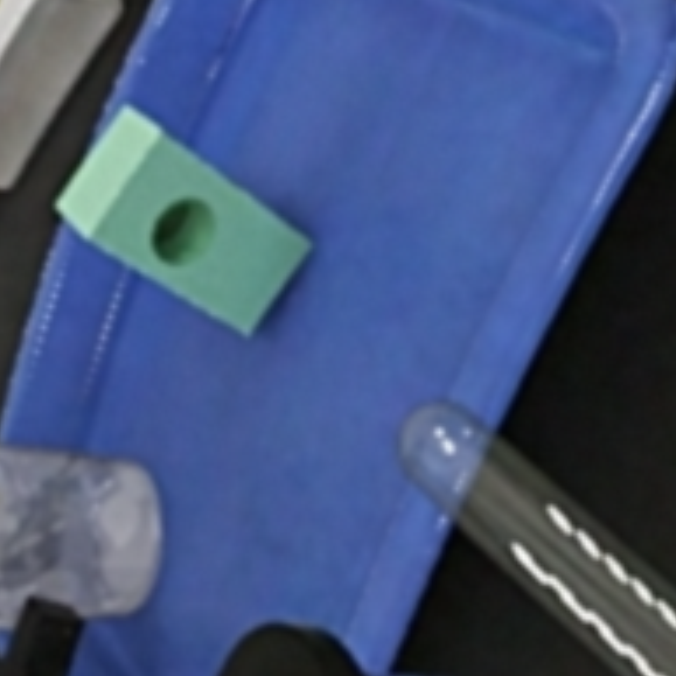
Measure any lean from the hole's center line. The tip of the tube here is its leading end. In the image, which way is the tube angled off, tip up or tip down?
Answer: Tip up

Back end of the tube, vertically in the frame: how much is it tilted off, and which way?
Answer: 3°, down

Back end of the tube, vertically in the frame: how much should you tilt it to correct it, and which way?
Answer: 3°, up

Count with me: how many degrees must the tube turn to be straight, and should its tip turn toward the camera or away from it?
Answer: 10 degrees, away from the camera.

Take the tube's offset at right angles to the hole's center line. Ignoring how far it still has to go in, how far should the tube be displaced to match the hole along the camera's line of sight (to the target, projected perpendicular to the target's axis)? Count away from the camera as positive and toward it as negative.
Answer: +12 mm

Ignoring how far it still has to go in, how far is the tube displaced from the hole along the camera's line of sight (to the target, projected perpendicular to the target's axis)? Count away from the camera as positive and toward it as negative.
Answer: -12 mm
